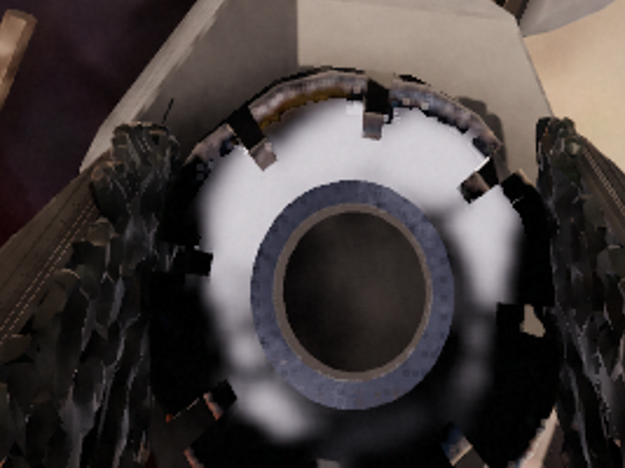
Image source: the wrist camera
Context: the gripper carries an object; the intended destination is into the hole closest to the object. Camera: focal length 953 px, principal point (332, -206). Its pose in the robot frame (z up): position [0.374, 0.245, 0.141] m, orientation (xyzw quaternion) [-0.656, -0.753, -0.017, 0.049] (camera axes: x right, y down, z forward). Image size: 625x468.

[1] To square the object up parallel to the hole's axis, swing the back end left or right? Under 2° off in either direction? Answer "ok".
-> ok
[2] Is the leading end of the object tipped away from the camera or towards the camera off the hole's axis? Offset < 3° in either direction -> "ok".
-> Away
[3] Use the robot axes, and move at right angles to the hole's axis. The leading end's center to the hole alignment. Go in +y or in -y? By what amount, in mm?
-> +y, 0.1 mm
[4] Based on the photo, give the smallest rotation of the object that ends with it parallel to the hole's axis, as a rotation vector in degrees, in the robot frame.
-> [-11, 24, 0]
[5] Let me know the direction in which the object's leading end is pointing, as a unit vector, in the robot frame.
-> [0.41, 0.18, -0.90]
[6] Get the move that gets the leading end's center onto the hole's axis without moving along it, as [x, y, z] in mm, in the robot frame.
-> [-0.1, 0.1, 0.0]
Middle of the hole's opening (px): (345, 249)
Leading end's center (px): (354, 289)
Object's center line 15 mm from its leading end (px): (351, 289)
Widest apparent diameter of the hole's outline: 378 px
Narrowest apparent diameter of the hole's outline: 353 px
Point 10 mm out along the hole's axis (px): (356, 292)
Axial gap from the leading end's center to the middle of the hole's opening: 9.3 mm
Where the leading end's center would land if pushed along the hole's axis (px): (344, 249)
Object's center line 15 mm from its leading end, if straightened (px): (374, 371)
